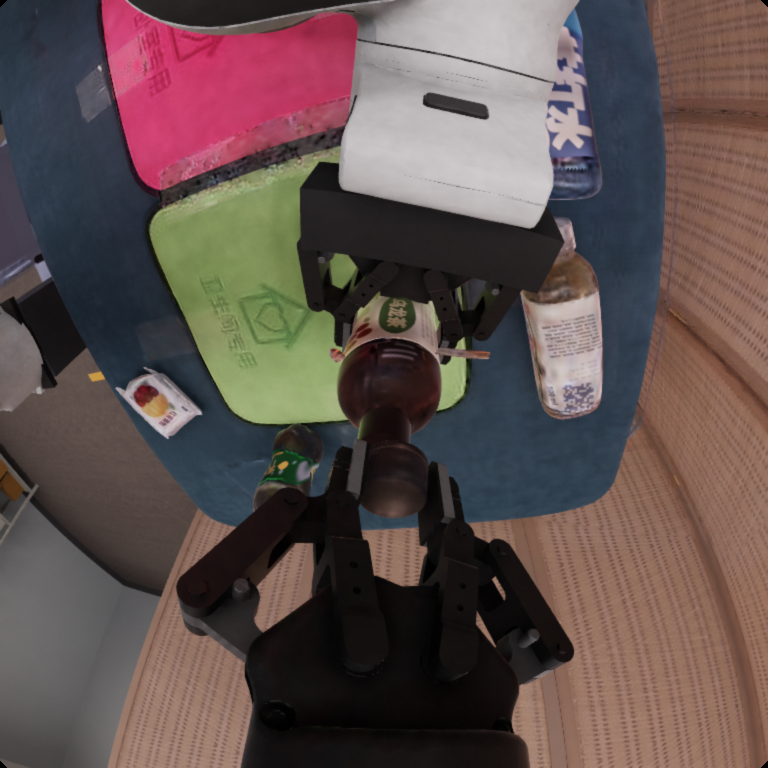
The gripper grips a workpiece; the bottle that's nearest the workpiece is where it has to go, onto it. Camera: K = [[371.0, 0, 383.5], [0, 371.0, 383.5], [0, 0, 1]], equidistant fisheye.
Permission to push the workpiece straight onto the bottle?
No. Shift the workpiece 6.6 mm left and 2.5 mm away from the camera. Then guide it straight on.

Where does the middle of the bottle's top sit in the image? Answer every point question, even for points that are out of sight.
[382, 452]

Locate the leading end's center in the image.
[394, 462]

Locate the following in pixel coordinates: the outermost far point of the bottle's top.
[381, 470]

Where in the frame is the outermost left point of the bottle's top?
[355, 450]

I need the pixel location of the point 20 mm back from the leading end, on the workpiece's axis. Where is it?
[391, 495]

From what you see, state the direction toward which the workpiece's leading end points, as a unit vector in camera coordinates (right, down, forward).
[0.09, -0.60, 0.80]

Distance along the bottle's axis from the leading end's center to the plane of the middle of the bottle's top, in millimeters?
8.2 mm

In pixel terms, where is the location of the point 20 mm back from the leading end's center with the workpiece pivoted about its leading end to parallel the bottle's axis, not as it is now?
[392, 495]

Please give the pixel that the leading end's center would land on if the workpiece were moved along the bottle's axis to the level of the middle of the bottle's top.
[395, 450]
